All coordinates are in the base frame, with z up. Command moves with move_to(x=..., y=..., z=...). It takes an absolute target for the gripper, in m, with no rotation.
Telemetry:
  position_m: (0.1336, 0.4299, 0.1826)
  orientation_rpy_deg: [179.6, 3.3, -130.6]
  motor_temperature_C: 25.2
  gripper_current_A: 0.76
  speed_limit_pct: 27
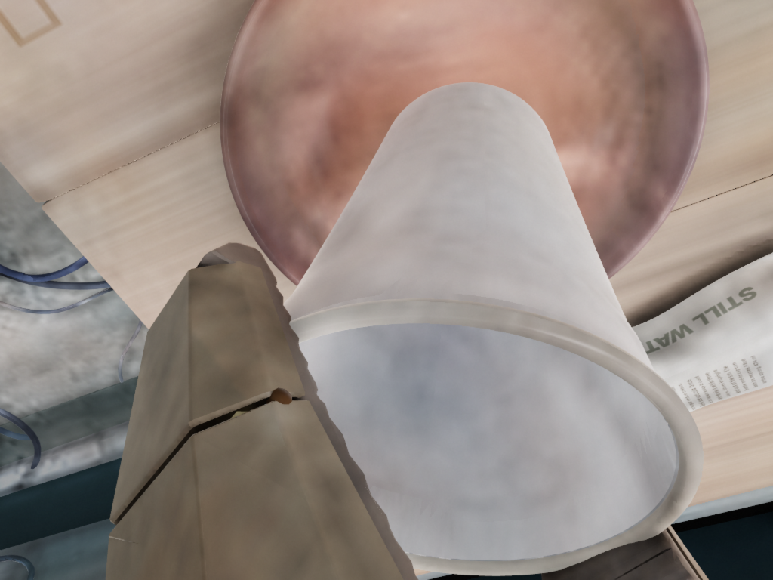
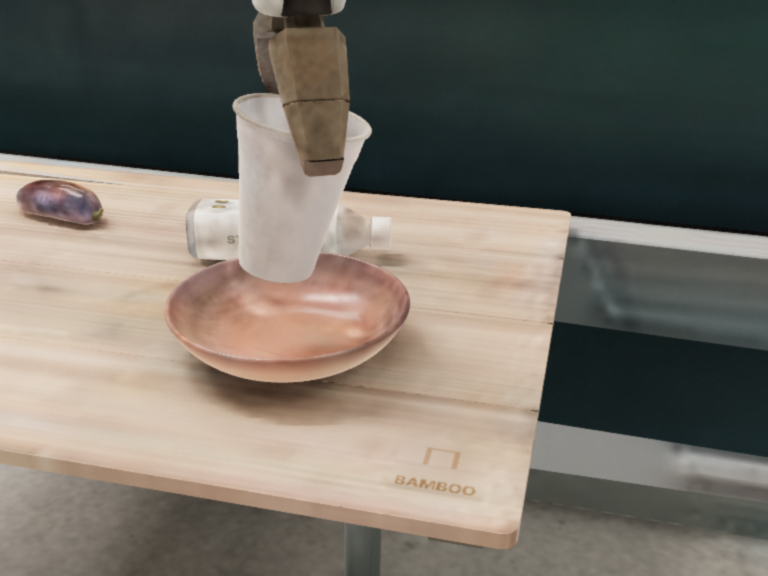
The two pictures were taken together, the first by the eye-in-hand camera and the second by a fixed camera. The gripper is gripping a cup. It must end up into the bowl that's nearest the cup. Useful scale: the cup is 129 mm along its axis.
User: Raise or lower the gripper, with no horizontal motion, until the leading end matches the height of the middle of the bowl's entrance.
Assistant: move_to(x=0.1336, y=0.4299, z=0.1438)
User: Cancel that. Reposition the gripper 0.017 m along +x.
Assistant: move_to(x=0.1506, y=0.4299, z=0.1826)
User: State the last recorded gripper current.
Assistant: 0.76 A
